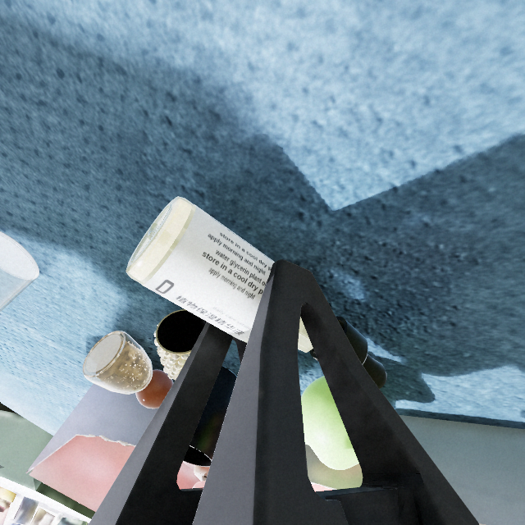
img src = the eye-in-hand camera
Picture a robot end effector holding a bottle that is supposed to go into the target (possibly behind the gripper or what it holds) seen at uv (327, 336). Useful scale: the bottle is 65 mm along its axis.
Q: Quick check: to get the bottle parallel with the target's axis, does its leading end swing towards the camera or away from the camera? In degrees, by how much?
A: 6 degrees towards
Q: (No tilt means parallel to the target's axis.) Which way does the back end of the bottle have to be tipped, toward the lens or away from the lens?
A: Away from the lens
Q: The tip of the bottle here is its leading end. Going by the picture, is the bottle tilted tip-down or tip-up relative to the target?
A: tip-up
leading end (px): [310, 334]
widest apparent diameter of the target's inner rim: 42 px
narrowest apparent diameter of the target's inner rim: 24 px
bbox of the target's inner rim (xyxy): [311, 319, 344, 355]
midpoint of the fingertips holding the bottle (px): [263, 283]
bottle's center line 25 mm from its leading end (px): [257, 300]
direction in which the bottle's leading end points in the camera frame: [0.75, 0.53, 0.39]
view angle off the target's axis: 57 degrees
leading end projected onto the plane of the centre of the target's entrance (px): [321, 344]
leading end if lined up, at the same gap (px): [315, 326]
